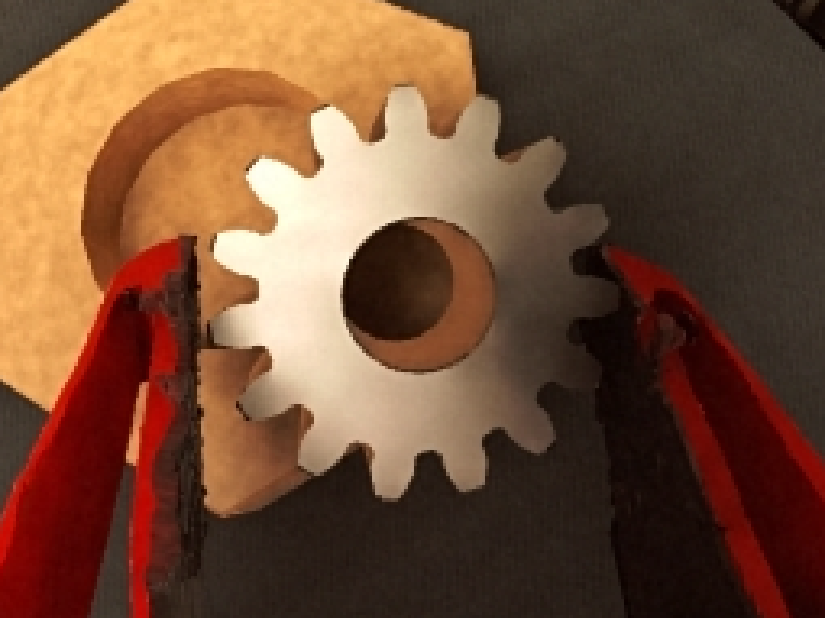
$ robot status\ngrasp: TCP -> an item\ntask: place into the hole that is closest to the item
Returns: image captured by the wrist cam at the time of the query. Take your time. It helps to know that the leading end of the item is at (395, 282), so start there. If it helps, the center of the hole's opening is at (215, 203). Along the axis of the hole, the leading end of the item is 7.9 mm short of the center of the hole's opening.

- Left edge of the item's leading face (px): (228, 290)
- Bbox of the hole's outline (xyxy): [82, 67, 363, 349]
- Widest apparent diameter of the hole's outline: 293 px
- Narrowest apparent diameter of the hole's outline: 268 px
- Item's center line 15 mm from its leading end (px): (408, 289)
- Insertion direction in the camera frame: [0.21, 0.34, 0.92]
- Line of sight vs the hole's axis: 23°
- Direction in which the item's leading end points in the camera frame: [0.02, 0.11, 0.99]
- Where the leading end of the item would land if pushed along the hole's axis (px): (400, 292)
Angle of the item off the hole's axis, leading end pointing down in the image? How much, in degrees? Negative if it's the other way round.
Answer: -14
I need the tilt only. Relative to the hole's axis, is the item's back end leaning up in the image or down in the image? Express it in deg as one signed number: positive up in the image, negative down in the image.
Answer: -14
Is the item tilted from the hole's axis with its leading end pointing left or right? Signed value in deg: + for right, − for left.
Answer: -10
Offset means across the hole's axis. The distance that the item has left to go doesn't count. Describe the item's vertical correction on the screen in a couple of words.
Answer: Move it up
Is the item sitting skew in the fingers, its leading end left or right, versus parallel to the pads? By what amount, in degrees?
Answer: 0°
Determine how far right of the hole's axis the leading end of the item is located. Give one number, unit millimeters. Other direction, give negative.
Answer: 26.4
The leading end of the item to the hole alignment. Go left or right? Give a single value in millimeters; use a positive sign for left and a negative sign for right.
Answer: 26.4
